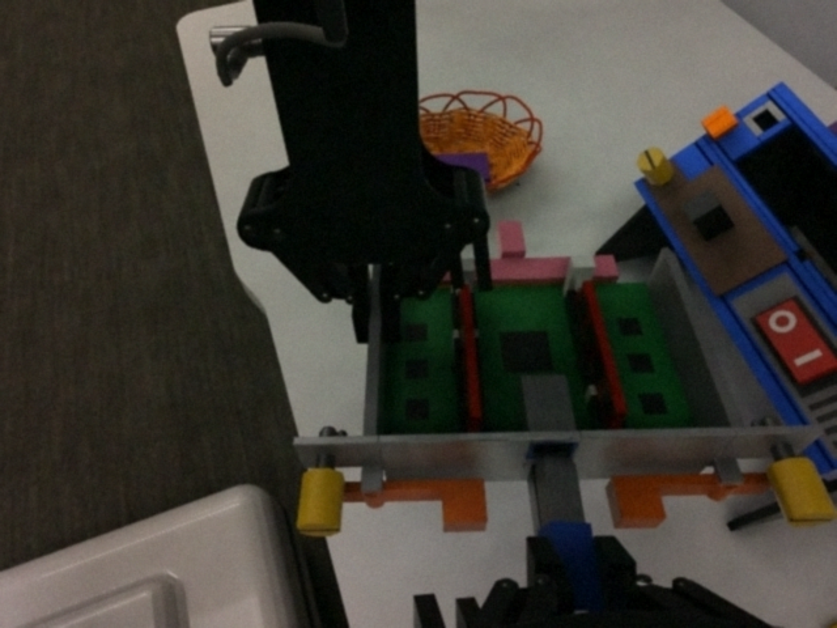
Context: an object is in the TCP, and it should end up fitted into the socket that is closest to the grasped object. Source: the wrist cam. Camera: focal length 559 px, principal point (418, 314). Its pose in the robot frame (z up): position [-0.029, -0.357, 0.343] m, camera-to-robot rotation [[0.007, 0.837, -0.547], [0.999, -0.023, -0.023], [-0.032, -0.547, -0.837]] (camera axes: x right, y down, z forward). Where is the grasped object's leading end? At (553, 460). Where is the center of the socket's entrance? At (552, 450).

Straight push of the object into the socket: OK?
No. Swing the object's back end 2° toward the viewer, pivoting on its leading end. Roll it 14° anticlockwise, as seen from its back end. Then slide it straight in.
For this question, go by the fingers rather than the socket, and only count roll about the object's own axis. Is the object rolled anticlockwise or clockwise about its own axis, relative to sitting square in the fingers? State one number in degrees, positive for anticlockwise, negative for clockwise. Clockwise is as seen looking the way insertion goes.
-14
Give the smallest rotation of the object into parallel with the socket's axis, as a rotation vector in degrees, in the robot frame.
[0, -2, 0]
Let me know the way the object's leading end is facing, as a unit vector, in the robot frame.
[-1.00, 0.00, -0.05]
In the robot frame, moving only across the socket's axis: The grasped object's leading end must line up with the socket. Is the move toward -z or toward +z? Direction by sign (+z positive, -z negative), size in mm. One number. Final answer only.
0.4
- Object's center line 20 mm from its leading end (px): (562, 517)
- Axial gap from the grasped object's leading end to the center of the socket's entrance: 3.3 mm
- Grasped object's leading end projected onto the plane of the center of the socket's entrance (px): (552, 451)
